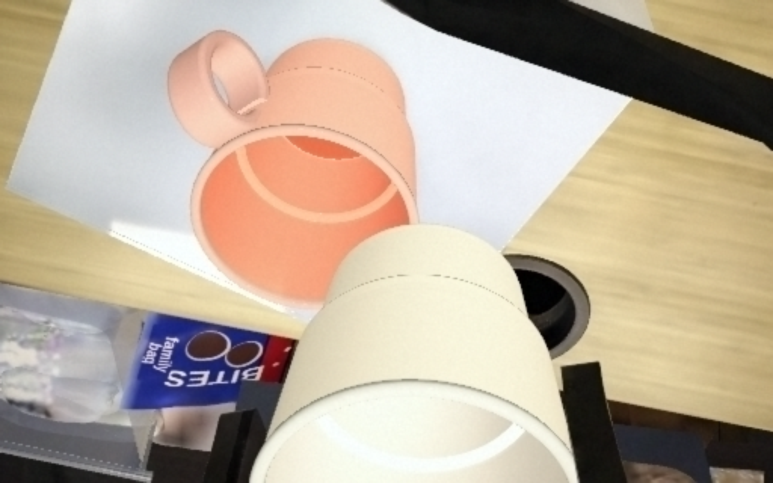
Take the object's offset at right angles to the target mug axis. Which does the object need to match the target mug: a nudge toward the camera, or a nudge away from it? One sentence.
It needs a nudge away from the camera.
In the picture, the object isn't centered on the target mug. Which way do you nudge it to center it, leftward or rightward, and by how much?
Leftward, 33.6 mm
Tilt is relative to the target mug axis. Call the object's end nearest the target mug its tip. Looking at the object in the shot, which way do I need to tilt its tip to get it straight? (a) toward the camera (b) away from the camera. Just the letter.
a
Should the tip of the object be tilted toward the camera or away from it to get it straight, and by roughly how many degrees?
Toward the camera, 6°
